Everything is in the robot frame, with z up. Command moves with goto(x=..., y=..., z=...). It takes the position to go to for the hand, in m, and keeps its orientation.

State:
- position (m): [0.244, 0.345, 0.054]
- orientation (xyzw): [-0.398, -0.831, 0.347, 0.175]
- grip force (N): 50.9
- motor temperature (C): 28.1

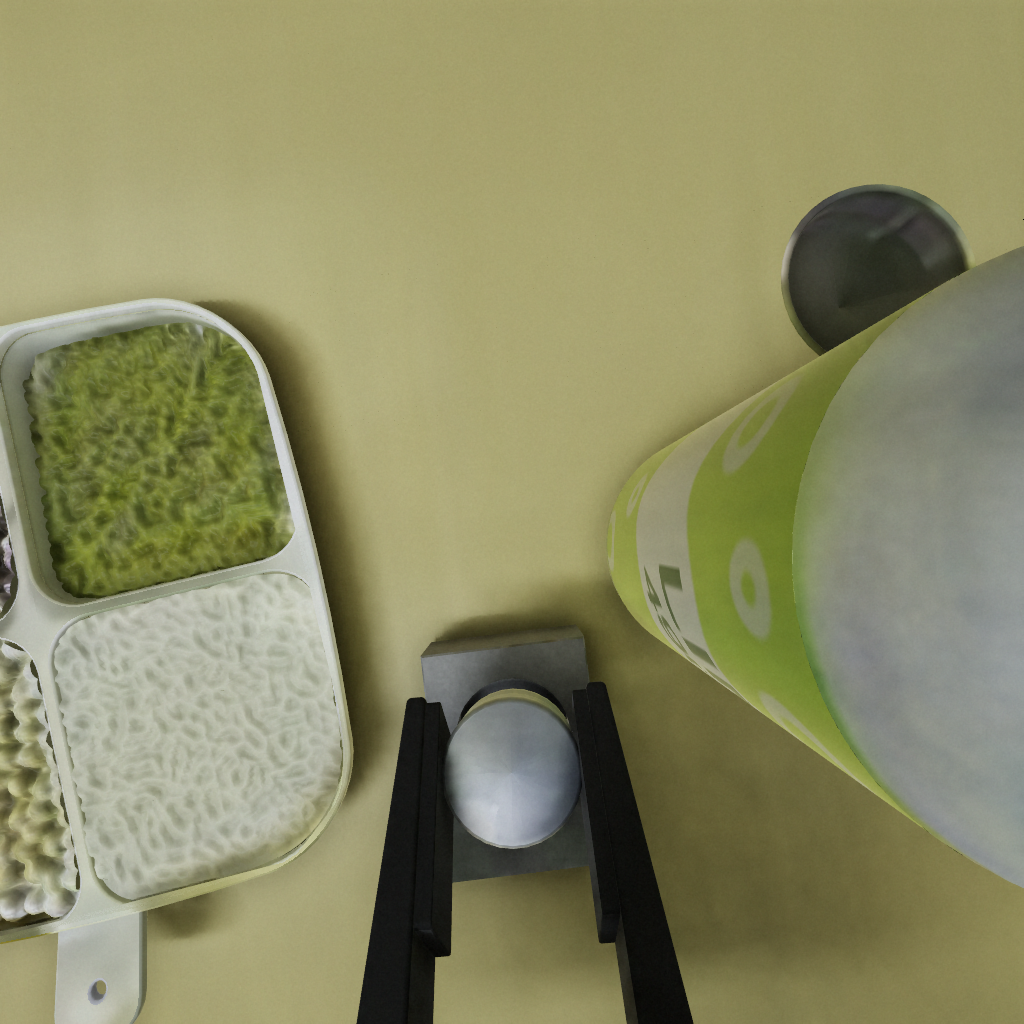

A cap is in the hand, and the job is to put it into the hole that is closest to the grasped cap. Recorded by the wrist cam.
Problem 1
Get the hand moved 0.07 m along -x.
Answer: goto(x=0.174, y=0.345, z=0.054)
